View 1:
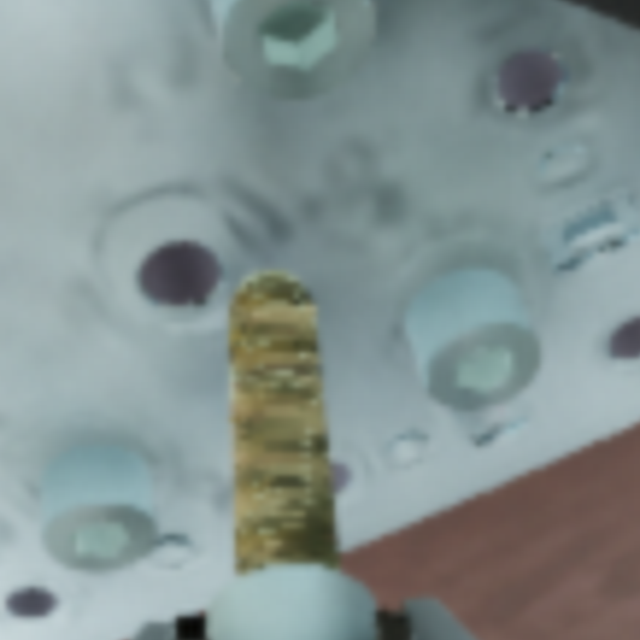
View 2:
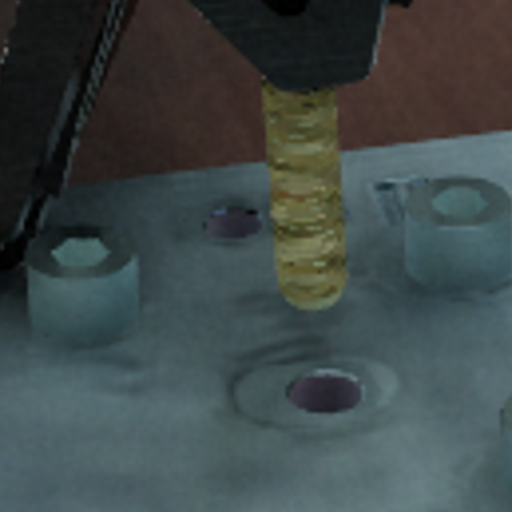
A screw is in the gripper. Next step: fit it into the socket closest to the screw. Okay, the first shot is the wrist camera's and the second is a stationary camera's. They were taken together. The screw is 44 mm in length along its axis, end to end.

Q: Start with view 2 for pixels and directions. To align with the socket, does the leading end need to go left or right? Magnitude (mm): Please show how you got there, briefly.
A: Leading end at (312, 293), socket at (325, 391)
Gap along the axis ≈ 7.7 mm
Pushed straight in, it lands at (314, 351)
Its miss has a component of 10.7 px left
Scale that way ≈ 8.98 px/mm
Offset = 10.7 / 8.98 = 1.2 mm
Answer: Right, 1.2 mm
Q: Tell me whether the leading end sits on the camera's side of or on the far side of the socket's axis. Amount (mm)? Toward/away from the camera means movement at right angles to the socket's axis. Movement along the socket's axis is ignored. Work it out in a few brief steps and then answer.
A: View 2: leading end at (312, 293), socket at (325, 391)
View 1: leading end at (272, 294), socket at (181, 276)
Let g be the gap along the axis, d the offset away from view 2's camera, and s the offset to the right in view 2
s ≈ -1.2 mm
In view 2 it looks 11.0 mm out along the axis: 0.84 g + 0.55 d = 11.0
In view 1 it looks 8.0 mm across the axis (right is positive): 0.98 d + 0.18 s = 8.0
Solving: g = 7.6 mm, d = 8.4 mm
Answer: Far side, 8.4 mm
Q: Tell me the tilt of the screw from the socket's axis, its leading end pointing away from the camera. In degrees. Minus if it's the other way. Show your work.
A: If it were straight, the screw would be seen about 58° from end-on
It's seen about 52° from end-on
Its rear end leans 58 - 52 = 6° towards the camera, so its leading end points away from the camera
Answer: 6
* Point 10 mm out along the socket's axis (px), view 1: (192, 346)
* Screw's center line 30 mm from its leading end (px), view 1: (289, 553)
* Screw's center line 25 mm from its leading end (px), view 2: (299, 109)
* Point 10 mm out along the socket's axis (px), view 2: (323, 315)
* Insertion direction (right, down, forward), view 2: [0.03, 0.84, 0.55]
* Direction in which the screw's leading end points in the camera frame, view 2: [0.06, 0.77, 0.63]
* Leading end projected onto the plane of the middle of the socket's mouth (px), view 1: (260, 242)
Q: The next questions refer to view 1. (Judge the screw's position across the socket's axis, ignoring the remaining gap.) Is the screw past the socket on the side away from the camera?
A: No
